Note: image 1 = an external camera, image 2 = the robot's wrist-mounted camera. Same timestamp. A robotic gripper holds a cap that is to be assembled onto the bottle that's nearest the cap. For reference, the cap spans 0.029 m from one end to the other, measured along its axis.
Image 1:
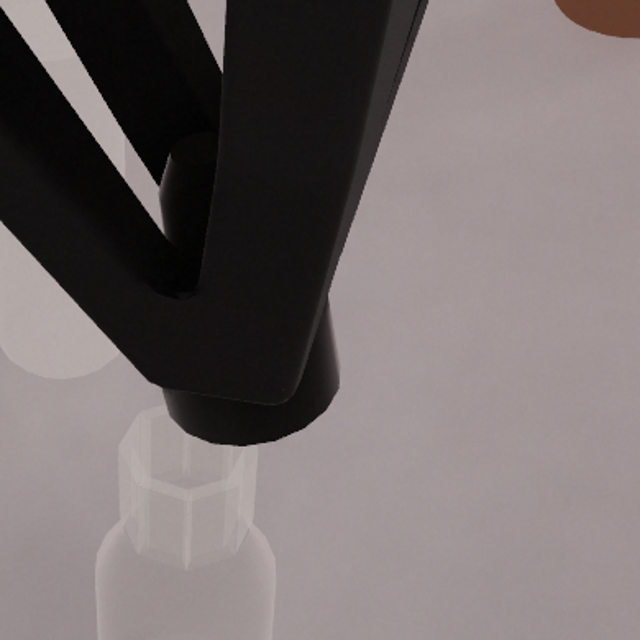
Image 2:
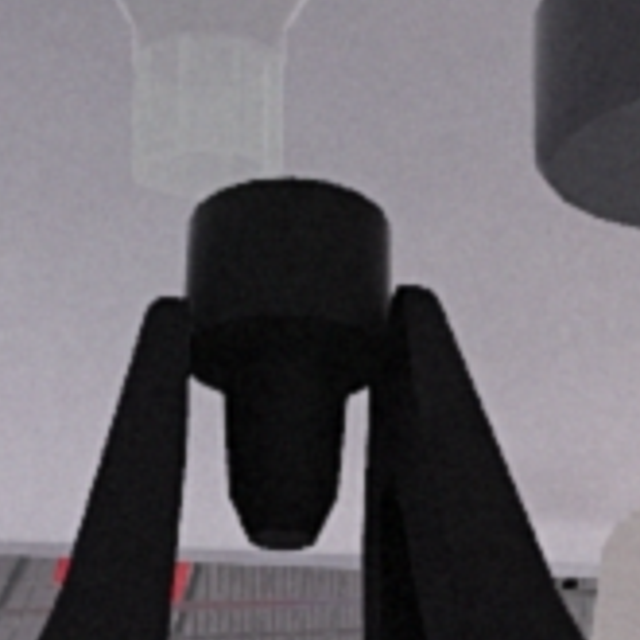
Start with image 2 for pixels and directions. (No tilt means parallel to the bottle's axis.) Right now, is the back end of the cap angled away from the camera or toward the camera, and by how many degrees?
Toward the camera, 12 degrees
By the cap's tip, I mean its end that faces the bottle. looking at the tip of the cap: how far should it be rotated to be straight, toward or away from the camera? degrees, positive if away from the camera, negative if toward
-12°
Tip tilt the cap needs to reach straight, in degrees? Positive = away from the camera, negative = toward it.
-12°
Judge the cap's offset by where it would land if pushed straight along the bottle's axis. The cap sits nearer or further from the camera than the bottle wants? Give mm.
Further, 4 mm.
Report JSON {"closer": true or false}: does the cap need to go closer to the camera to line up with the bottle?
{"closer": true}
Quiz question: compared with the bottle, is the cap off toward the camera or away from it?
Away from it
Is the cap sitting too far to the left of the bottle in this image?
No
